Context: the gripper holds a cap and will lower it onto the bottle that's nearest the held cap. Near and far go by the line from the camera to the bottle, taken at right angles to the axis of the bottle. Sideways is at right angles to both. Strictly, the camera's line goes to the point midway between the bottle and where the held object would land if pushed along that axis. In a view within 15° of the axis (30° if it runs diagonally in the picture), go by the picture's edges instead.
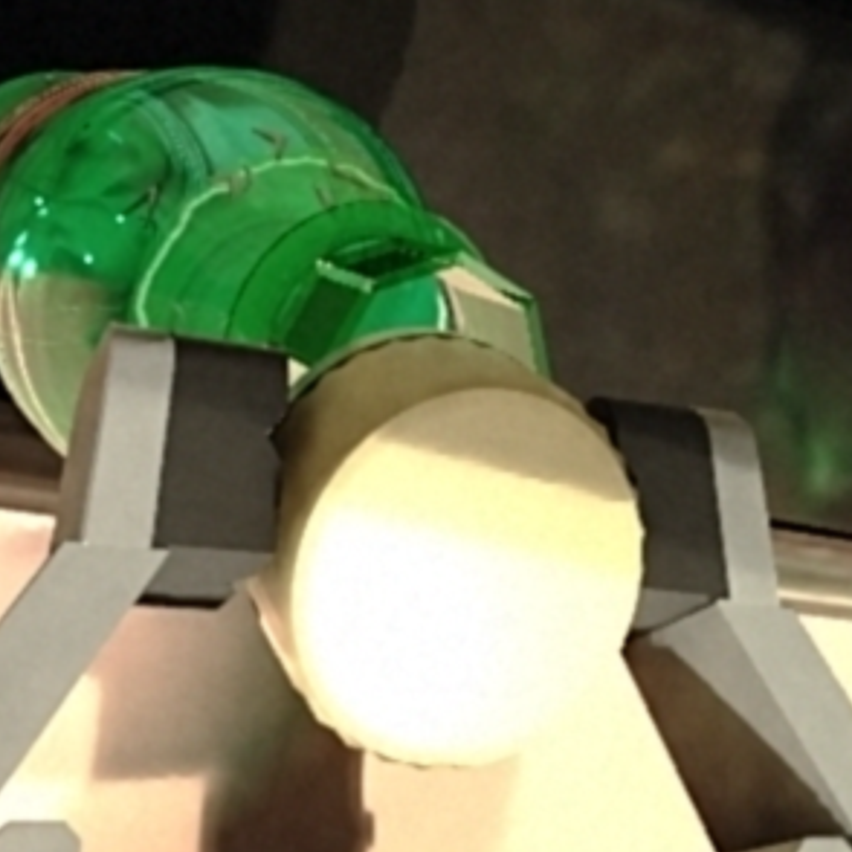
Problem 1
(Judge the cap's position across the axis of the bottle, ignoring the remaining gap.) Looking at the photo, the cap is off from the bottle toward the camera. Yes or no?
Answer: Yes

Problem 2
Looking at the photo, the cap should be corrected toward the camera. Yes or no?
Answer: No

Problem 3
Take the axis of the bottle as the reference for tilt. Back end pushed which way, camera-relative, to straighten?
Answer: Away from the camera.

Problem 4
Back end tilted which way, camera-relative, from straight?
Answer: Toward the camera.

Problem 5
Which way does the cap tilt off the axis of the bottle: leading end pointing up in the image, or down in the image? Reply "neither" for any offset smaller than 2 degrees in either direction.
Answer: Up
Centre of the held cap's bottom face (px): (407, 500)
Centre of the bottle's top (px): (438, 384)
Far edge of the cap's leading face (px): (541, 576)
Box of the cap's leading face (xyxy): [235, 326, 564, 678]
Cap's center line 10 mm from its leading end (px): (440, 537)
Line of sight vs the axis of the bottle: 27 degrees
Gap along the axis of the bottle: 7.4 mm
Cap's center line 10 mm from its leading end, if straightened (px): (454, 533)
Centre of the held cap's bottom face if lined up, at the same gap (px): (471, 400)
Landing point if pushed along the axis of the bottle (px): (375, 479)
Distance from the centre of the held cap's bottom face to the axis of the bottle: 10.3 mm
